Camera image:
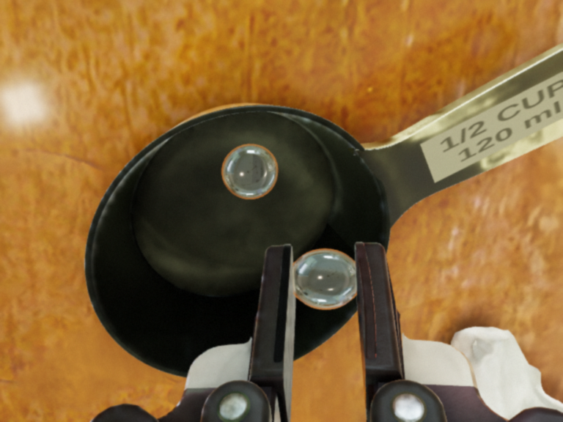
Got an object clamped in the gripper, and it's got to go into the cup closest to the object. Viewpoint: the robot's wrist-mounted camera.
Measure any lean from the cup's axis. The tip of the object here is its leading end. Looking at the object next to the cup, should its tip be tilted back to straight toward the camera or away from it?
Its tip should be tilted back away from the camera.
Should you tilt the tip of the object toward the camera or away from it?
away
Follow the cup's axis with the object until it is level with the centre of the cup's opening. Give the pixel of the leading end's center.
(314, 246)
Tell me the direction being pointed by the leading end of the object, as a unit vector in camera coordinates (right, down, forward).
[0.06, -0.63, 0.78]
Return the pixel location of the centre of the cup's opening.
(242, 258)
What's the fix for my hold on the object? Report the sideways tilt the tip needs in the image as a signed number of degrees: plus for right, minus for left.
-15°
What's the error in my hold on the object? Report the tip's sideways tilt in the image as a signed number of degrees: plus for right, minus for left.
15°
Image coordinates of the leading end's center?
(324, 269)
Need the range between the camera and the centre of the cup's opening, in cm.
13.6 cm
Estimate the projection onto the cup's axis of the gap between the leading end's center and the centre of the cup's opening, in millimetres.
12.6
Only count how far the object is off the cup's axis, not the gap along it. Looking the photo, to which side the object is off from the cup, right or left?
Right
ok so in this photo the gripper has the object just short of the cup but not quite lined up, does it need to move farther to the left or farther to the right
farther to the left
